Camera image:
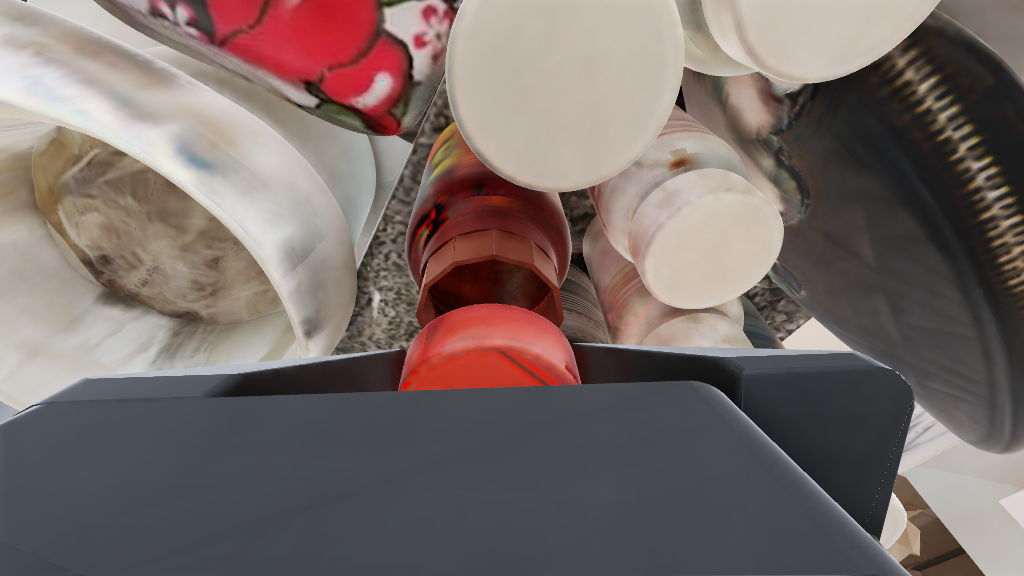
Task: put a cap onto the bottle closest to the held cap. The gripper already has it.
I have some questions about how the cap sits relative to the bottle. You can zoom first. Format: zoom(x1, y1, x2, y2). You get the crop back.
zoom(390, 220, 640, 470)
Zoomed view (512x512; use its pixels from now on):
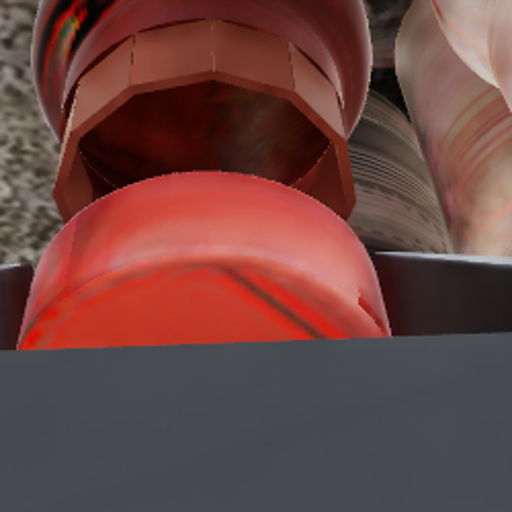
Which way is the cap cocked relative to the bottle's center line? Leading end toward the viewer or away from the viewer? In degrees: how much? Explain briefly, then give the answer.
Leading end at (206, 308)
10 mm back along its center line: (207, 364)
If it were straight, that would be at (207, 367)
The difference has a component of 3.0 px toward the viewer
At about 5.16 px/mm, that's 3.0 / 5.16 = 0.6 mm
Its rear end leans asin(0.6 / 10) = 3° that way, so its leading end points away from the viewer
=> 3° away
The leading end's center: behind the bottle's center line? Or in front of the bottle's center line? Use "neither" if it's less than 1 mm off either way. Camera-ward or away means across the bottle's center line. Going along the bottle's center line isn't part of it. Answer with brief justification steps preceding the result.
Leading end at (206, 308), bottle at (206, 199)
Gap along the axis ≈ 9.3 mm
Pushed straight on, it lands at (205, 260)
Its miss has a component of 60.8 px away from the viewer
Scale that way ≈ 5.3 px/mm
Offset = 60.8 / 5.3 = 11.5 mm
=> behind
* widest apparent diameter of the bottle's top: 300 px
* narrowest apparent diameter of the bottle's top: 228 px
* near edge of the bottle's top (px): (205, 72)
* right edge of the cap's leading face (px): (378, 304)
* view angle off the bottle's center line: 40°
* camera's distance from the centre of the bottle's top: 12.4 cm
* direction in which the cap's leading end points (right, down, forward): [-0.05, -0.55, 0.83]
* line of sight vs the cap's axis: 44°
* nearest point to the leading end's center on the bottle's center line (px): (207, 246)
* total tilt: 3°
